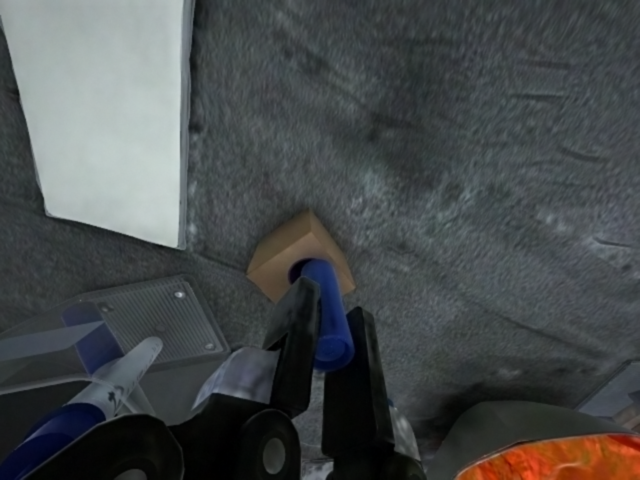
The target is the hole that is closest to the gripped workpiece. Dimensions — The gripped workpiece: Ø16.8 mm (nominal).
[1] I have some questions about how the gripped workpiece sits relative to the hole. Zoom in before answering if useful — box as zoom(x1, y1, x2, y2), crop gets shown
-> zoom(240, 200, 410, 370)
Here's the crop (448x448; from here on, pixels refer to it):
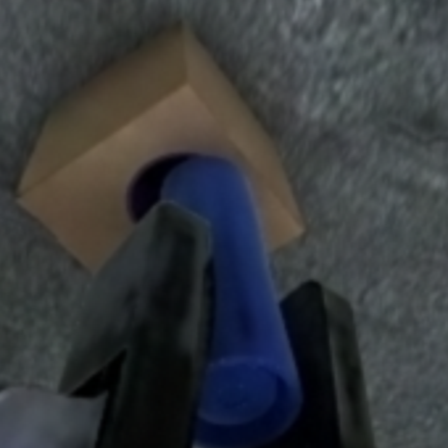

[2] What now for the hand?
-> Move the gripped workpiece 4 mm left and 3 mm farther from the camera. Then guide it straight in.
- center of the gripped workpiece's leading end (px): [205, 194]
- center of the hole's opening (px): [181, 200]
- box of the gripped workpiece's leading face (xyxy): [160, 155, 249, 231]
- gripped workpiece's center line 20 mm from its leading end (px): [215, 265]
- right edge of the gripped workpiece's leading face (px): [249, 190]
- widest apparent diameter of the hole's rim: 102 px
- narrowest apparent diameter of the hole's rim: 85 px
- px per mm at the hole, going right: 5.2
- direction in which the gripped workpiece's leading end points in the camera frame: [-0.09, -0.41, 0.91]
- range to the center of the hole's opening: 11.2 cm
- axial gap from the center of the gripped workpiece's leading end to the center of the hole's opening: 2 mm
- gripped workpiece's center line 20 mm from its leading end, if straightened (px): [213, 266]
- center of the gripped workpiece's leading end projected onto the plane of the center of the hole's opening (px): [204, 187]
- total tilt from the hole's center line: 0.8 degrees
